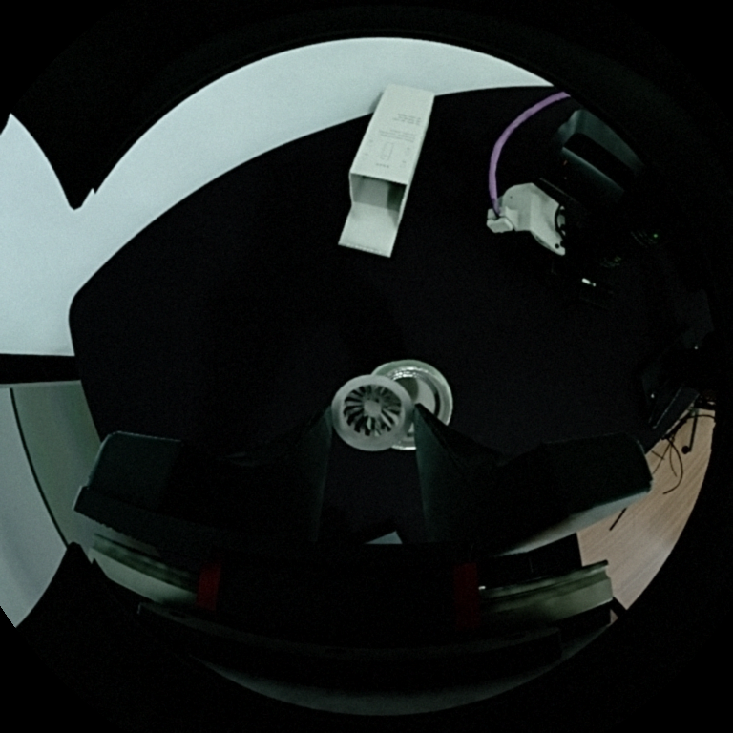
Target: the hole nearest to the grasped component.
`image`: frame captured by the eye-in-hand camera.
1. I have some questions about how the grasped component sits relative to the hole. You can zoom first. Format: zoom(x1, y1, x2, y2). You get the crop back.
zoom(230, 270, 480, 520)
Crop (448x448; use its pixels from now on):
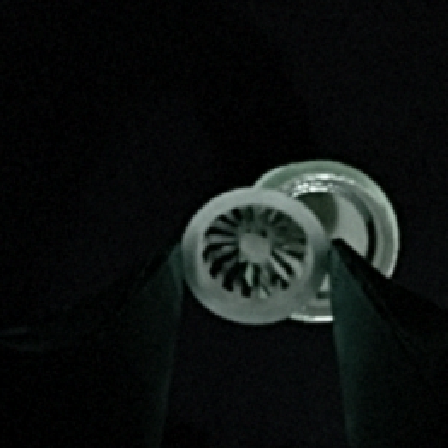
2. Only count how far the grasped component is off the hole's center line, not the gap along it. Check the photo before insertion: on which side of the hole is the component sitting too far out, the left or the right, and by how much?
The left, 23.1 mm
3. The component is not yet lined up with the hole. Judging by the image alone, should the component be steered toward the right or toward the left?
Toward the right
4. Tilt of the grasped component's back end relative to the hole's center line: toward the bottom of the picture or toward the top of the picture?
Down
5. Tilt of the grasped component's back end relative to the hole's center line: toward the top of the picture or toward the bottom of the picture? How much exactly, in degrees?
Down, 16 deg
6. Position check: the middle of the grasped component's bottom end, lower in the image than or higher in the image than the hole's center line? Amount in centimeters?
Higher, 0.55 cm
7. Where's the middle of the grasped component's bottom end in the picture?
[256, 237]
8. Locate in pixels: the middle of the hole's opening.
[324, 248]
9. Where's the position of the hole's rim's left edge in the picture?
[253, 249]
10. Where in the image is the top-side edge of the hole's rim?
[325, 177]
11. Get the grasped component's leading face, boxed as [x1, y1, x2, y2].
[207, 190, 305, 281]
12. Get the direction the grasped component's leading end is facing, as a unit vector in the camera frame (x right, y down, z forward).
[0.05, -0.27, 0.96]
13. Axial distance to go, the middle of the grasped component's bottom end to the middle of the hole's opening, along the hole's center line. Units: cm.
Can't tell exactly from nearly end-on: about 0.00 to 1.80 cm. A side view would help.
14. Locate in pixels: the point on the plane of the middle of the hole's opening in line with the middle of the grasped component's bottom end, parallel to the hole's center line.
[256, 232]
